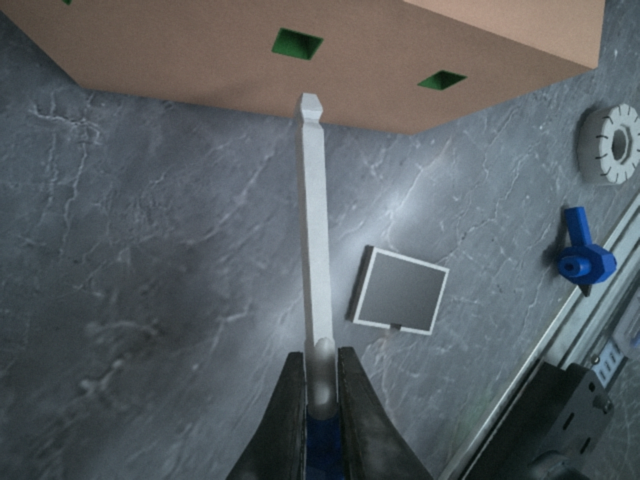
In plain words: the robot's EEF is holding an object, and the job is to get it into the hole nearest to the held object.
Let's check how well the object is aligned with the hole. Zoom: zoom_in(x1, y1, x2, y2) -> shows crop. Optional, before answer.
zoom_in(210, 0, 450, 240)
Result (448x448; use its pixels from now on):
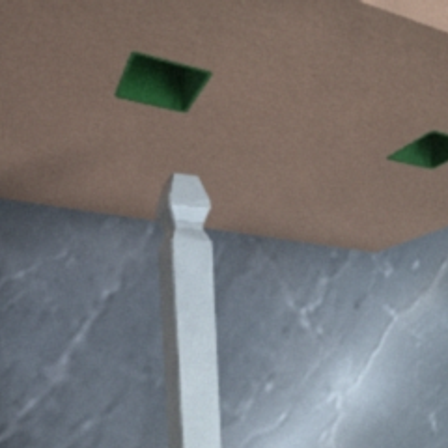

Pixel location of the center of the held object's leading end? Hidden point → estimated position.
x=180, y=178

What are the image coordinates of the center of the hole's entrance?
x=161, y=85

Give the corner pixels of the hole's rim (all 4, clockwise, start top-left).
x=134, y=54, x=208, y=73, x=183, y=110, x=117, y=95

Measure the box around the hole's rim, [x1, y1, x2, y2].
[117, 54, 208, 110]

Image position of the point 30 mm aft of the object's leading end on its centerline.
x=190, y=366

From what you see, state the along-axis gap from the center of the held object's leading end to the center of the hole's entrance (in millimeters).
12 mm

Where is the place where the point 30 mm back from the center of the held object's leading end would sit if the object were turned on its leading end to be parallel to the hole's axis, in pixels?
x=178, y=366

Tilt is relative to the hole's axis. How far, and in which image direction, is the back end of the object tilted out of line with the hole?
3.8° to the right

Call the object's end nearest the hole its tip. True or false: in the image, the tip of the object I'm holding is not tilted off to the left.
False

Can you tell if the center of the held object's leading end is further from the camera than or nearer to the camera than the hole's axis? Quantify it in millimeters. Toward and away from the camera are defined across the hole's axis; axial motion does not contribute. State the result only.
further, 5 mm

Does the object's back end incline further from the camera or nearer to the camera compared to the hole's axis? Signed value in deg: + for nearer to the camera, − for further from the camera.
0.6
